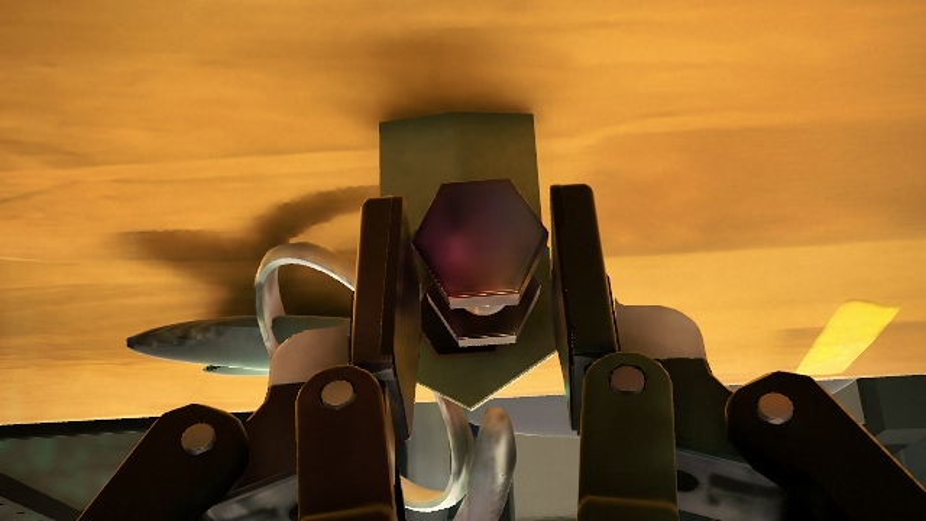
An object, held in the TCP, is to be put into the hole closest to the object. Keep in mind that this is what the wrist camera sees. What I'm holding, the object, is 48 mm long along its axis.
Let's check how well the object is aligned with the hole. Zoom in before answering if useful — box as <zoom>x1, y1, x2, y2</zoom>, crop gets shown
<zoom>340, 210, 590, 460</zoom>
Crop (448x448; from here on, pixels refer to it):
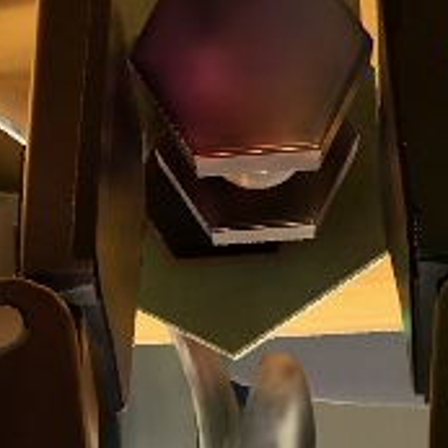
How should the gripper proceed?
Tilt the object's rear end 6° down in the image, pivoting on its leading end. Move the object 4.4 mm left and 0.8 mm down in the image. Then push it straight in.
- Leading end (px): (258, 159)
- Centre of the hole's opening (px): (220, 169)
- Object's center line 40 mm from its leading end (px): (251, 69)
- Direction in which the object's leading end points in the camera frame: [0.04, 0.25, 0.97]
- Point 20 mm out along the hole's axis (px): (215, 148)
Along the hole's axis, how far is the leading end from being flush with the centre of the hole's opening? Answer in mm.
Hard to tell from nearly end-on: about 0 to 15 mm. A side view would settle it.
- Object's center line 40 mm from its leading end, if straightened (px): (255, 109)
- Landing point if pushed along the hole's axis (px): (258, 162)
